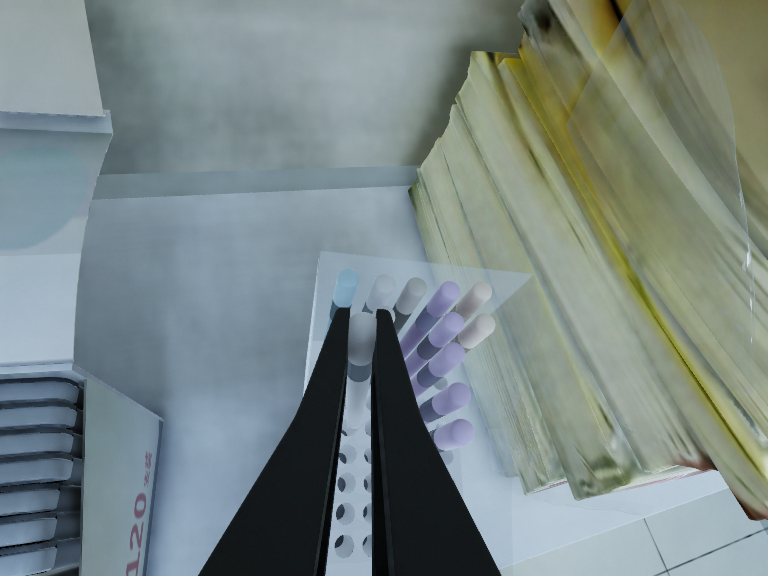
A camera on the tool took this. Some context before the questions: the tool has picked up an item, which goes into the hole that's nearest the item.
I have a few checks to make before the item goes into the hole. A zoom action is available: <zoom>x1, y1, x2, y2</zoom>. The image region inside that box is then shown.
<zoom>290, 380, 390, 480</zoom>
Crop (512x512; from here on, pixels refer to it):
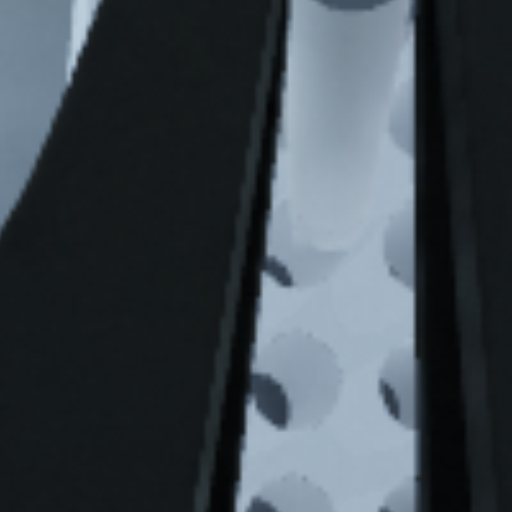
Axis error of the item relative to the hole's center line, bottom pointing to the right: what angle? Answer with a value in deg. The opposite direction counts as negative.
+7
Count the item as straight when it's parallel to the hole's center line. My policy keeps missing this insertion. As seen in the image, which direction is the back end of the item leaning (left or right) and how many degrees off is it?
Left, 7 degrees
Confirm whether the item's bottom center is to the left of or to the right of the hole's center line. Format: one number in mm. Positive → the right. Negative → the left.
+2.7
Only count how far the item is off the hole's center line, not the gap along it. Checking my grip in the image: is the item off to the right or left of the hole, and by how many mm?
Right, 2.7 mm
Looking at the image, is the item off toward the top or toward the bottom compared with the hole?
It's off toward the top of the image.
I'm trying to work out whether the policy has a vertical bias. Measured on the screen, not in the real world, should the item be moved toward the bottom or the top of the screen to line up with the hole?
Bottom
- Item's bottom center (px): [329, 211]
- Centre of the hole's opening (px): [301, 241]
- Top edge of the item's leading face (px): [331, 170]
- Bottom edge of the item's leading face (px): [328, 253]
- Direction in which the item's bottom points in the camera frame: [-0.08, 0.47, 0.88]
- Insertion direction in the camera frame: [-0.20, 0.46, 0.87]
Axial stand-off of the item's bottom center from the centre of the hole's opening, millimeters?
Can't tell exactly when looking along the axis: probably 0 to 9 mm. A side view would settle it.
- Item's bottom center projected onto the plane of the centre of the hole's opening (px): [327, 214]
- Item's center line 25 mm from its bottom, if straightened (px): [365, 168]
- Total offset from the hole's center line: 4.0 mm
